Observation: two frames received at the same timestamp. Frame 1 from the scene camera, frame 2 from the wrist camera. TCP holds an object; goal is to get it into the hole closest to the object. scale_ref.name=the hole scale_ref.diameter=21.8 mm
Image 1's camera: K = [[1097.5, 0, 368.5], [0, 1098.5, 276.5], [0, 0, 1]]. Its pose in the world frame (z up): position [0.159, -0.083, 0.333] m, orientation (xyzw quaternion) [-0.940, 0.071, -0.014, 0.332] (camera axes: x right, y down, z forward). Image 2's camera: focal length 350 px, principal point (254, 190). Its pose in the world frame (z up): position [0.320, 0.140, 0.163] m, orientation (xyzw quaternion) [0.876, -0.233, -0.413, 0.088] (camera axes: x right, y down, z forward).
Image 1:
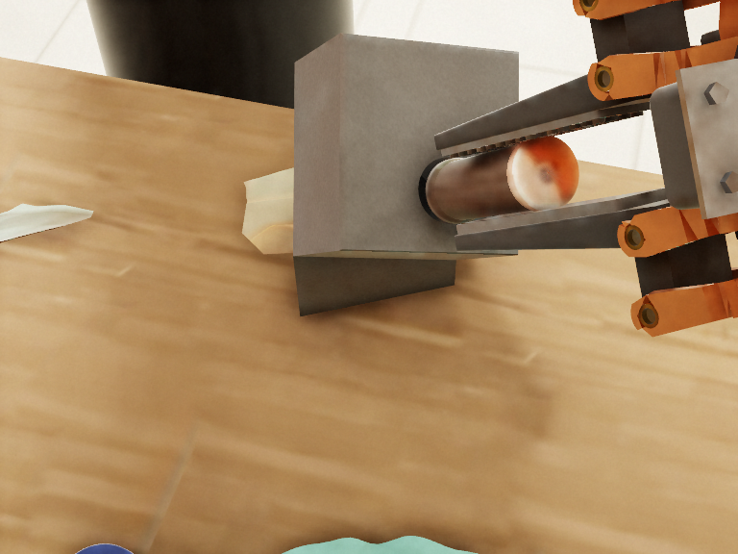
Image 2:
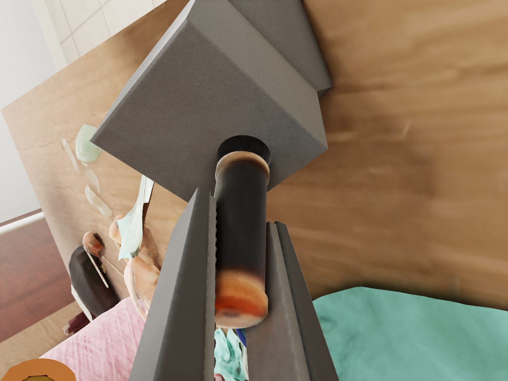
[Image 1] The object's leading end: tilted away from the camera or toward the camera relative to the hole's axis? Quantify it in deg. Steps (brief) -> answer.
If it were straight, the object would be seen about 27° from end-on
It's seen about 26° from end-on
Its tail end leans 27 - 26 = 1° toward the camera, so its leading end points away from the camera
Final answer: away, 1 degree
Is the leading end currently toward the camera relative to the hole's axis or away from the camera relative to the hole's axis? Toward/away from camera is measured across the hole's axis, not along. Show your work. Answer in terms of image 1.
Image 1: leading end at (454, 191), hole at (448, 190)
Image 2: leading end at (242, 171), hole at (243, 157)
Let g be the gap along the axis, d the offset away from image 1's camera, and s the offset downward in image 1
s ≈ 0.7 mm
In image 1 it looks 1.7 mm out along the axis: 0.45 g + 0.89 d = 1.7
In image 2 it looks 5.2 mm out along the axis: 0.62 g - 0.71 d + 0.34 s = 5.2
Solving: g = 6.5 mm, d = -1.4 mm
Final answer: toward
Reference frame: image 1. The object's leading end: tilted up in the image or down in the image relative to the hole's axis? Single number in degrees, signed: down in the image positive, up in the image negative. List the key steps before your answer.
Leading end at (454, 191)
50 mm back along its center line: (532, 175)
If it were straight, that would be at (534, 175)
The difference has a component of 0.4 px down in the image
At about 3.6 px/mm, that's 0.4 / 3.6 = 0.1 mm
Its tail end leans asin(0.1 / 50) = 0° that way
Final answer: 0
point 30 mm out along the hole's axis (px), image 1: (492, 181)
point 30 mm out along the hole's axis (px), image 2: (239, 212)
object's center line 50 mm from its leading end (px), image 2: (232, 285)
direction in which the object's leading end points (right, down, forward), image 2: [0.04, -0.70, 0.71]
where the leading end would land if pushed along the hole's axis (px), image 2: (243, 160)
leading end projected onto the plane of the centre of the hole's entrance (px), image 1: (445, 193)
